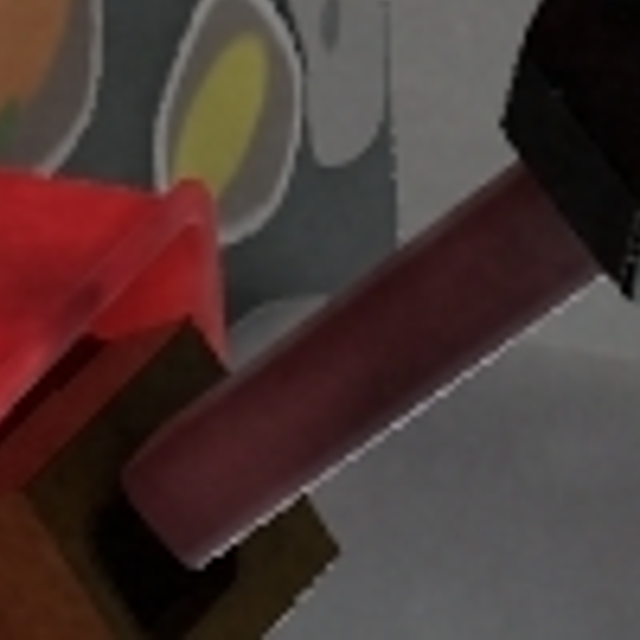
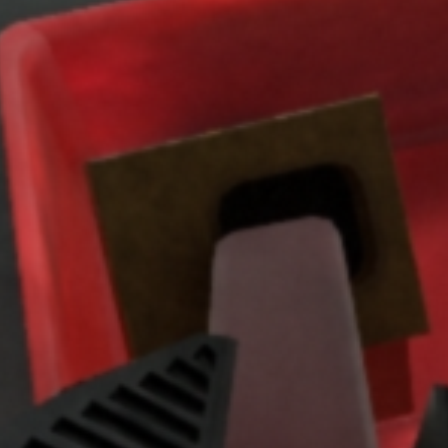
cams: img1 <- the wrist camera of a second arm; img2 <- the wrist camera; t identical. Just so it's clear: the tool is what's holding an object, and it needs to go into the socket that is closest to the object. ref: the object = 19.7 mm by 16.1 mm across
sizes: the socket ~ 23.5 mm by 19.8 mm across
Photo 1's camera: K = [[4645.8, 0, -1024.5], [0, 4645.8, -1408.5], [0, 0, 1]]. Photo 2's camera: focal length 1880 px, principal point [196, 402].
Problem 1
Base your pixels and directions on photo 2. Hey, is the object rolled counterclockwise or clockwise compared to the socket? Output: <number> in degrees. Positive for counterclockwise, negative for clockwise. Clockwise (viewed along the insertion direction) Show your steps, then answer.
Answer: Across its leading end, its midline runs from [219, 286] to [345, 262]
Matched to the socket, that would run from [219, 287] to [345, 261]
So it's rolled about 1° clockwise
Answer: -1
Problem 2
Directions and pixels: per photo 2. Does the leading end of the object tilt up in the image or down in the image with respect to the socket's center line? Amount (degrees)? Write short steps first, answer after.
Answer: Leading end at [282, 274]
50 mm back along its center line: [288, 382]
If it were straight, that would be at [341, 287]
The difference has a component of 95.6 px down in the image
At about 7.83 px/mm, that's 95.6 / 7.83 = 12.2 mm
Its rear end leans asin(12.2 / 50) = 14° that way, so its leading end points up in the image
Answer: 14 degrees up
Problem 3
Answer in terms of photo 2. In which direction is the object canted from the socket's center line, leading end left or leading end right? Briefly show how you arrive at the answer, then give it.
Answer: Leading end at [282, 274]
50 mm back along its center line: [288, 382]
If it were straight, that would be at [341, 287]
The difference has a component of 49.6 px left
At about 7.7 px/mm, that's 49.6 / 7.7 = 6.4 mm
Its rear end leans asin(6.4 / 50) = 7° that way, so its leading end points right
Answer: Right
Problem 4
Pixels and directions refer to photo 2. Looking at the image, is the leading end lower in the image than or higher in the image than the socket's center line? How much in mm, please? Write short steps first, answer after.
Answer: Leading end at [282, 274], socket at [298, 235]
Gap along the axis ≈ 4.1 mm
Pushed straight in, it lands at [278, 273]
Its miss has a component of 38.3 px down in the image
Scale that way ≈ 6.47 px/mm
Offset = 38.3 / 6.47 = 5.9 mm
Answer: 5.9 mm lower
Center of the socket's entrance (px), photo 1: [166, 549]
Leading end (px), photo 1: [181, 495]
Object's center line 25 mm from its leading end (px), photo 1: [294, 412]
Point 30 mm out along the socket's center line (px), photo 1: [314, 512]
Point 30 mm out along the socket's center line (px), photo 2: [332, 237]
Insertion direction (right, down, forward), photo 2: [-0.11, -0.10, 0.99]
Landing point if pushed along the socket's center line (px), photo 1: [162, 500]
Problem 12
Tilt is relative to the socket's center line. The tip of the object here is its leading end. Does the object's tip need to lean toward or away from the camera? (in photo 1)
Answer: It needs to lean away from the camera.
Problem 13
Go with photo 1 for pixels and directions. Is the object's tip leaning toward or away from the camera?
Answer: It's leaning toward the camera.
